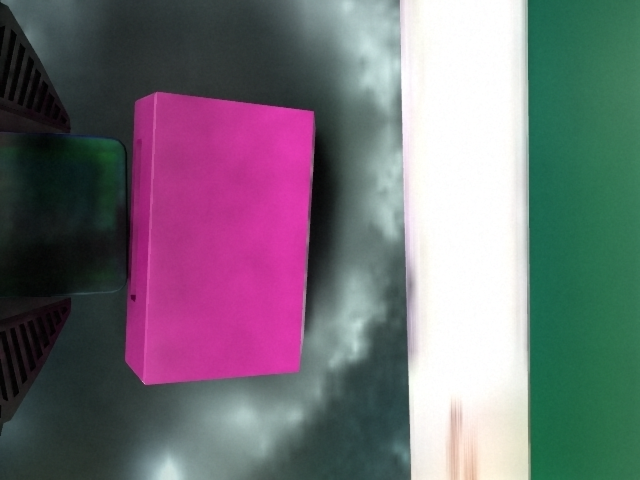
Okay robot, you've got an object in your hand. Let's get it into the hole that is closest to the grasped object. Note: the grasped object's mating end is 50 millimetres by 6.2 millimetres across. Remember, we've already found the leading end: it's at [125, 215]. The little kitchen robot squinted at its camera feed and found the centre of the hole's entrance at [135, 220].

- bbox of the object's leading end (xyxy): [123, 143, 128, 287]
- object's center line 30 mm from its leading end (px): [25, 215]
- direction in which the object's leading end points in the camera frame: [0.87, -0.01, 0.49]
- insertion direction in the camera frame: [0.88, 0.02, 0.47]
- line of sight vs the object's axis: 77 degrees
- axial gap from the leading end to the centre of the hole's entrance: 1.3 mm
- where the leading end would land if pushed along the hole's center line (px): [129, 215]
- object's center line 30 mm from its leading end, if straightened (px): [25, 212]
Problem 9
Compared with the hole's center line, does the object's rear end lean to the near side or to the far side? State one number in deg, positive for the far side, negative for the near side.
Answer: -1
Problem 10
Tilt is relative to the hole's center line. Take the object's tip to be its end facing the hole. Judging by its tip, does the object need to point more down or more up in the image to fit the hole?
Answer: down
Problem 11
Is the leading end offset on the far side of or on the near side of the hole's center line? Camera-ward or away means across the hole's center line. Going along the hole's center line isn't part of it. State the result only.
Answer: far side
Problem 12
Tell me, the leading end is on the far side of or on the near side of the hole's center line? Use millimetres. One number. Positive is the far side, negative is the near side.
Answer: 8.8
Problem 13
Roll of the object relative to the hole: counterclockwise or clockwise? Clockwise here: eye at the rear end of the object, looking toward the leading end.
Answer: counterclockwise
